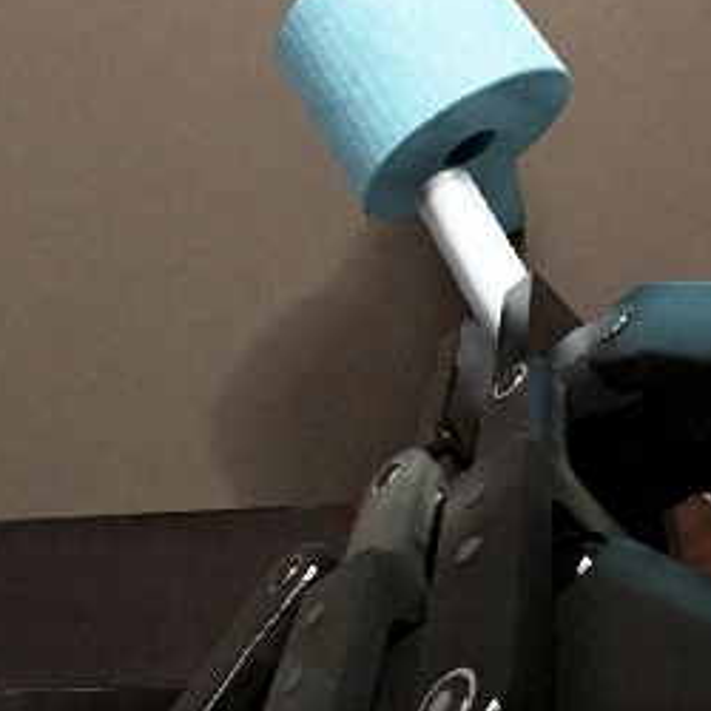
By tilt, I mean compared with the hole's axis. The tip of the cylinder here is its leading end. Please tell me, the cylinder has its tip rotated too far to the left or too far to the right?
Too far to the right.
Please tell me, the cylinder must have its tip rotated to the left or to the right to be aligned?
To the left.
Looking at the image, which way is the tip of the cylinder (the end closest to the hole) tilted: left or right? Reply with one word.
right
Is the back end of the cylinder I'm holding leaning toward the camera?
Yes.
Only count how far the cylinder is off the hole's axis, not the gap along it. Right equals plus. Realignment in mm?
9.3 mm
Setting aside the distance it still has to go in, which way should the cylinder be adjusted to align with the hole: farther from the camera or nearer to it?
Farther
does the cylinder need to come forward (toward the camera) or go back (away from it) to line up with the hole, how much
back, 8.0 mm
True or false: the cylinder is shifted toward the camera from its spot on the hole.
True
